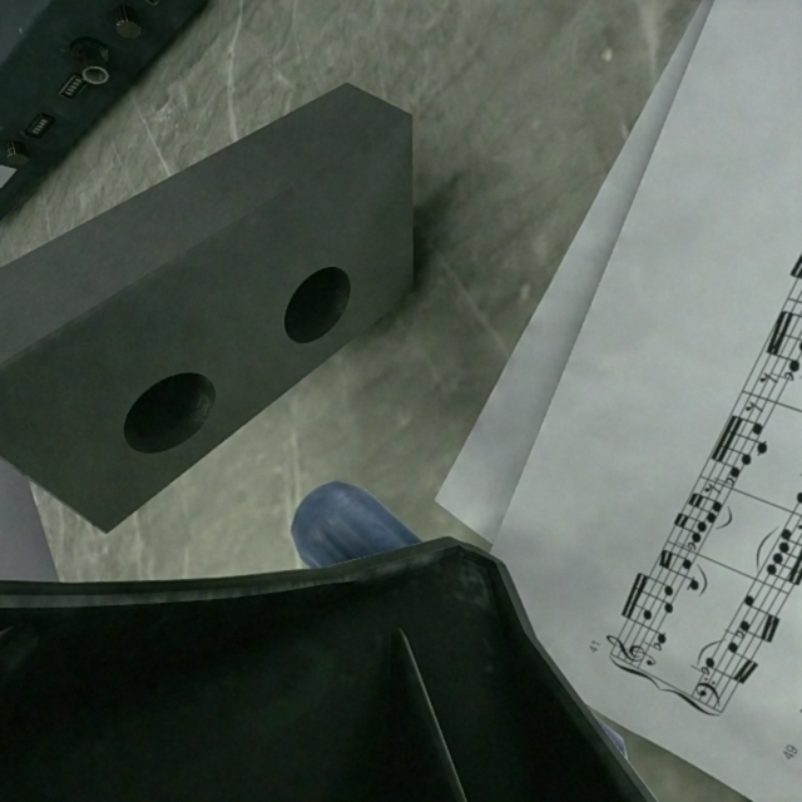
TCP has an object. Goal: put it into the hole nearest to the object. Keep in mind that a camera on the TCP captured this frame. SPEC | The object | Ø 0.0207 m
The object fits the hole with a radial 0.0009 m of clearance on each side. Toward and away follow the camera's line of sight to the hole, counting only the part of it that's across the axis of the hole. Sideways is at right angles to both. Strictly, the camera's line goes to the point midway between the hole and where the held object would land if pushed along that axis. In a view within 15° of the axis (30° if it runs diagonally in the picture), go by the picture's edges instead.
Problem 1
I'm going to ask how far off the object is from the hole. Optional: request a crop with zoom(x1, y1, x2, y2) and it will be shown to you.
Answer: zoom(0, 260, 430, 690)
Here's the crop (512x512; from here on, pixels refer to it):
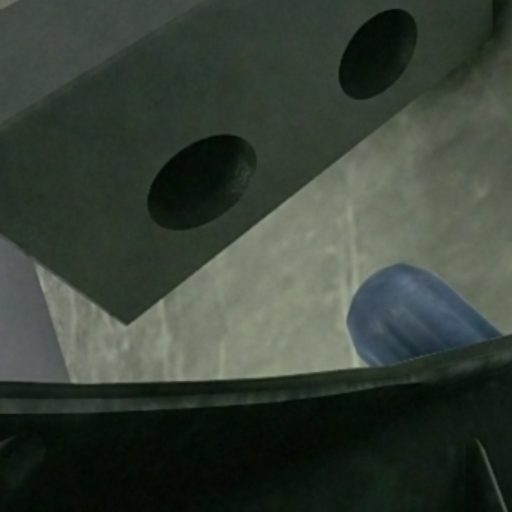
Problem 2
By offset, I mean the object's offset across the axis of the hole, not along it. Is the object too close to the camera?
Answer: No.
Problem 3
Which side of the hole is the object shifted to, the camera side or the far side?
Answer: The far side, 13.0 mm.
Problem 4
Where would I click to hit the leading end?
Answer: (371, 288)
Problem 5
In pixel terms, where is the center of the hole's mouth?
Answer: (205, 183)
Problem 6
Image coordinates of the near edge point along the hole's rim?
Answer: (174, 155)
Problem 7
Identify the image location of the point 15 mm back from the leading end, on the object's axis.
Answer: (426, 340)
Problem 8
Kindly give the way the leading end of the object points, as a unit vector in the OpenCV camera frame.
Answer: [-0.73, -0.57, 0.38]
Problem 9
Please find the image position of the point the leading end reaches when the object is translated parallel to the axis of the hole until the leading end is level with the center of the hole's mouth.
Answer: (264, 184)
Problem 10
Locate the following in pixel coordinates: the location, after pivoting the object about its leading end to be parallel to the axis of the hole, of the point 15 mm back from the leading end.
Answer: (425, 340)
